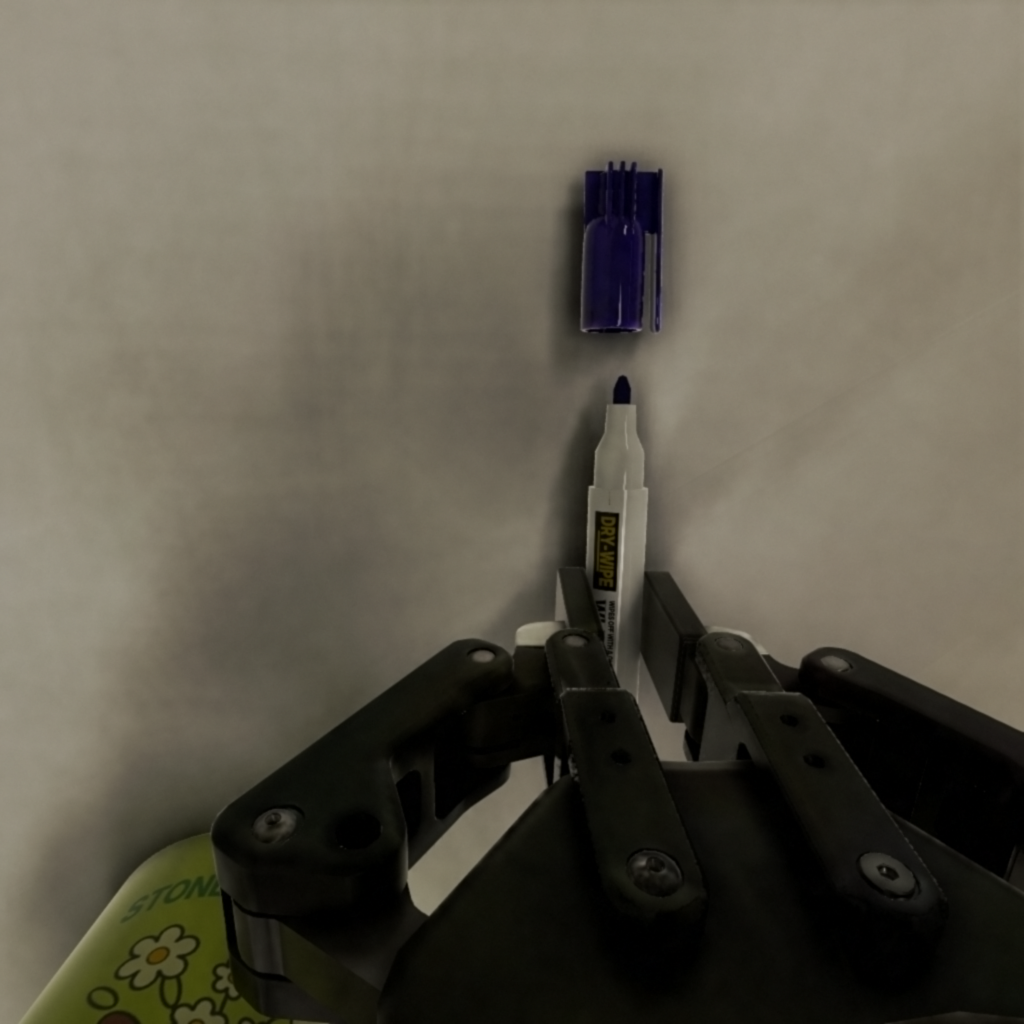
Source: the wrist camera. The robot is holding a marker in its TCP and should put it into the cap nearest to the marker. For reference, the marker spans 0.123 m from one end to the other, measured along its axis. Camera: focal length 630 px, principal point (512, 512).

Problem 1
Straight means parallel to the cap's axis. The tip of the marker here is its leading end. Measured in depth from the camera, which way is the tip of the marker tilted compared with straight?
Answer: Away from the camera
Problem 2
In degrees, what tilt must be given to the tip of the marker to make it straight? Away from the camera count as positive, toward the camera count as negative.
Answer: -4°
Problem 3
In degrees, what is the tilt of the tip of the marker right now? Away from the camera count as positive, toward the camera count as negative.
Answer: +4°
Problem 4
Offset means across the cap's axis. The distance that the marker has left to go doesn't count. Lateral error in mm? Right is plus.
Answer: 3.3 mm
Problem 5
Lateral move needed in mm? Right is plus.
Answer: -3.3 mm
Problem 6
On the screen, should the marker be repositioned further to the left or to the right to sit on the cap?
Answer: It should be repositioned further to the left.
